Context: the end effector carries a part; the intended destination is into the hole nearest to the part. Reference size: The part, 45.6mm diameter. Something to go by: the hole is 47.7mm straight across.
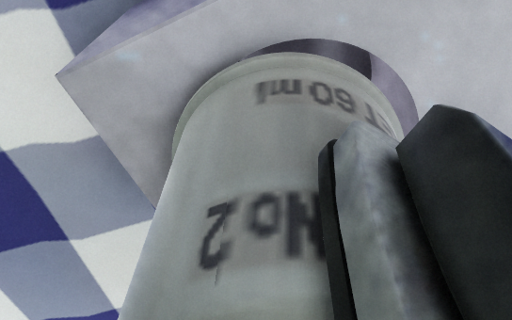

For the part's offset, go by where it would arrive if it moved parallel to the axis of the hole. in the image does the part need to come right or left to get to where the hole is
right
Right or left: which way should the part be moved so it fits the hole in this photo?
right
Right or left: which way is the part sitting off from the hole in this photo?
left
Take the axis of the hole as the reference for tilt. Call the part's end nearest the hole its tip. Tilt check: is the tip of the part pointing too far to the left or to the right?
right
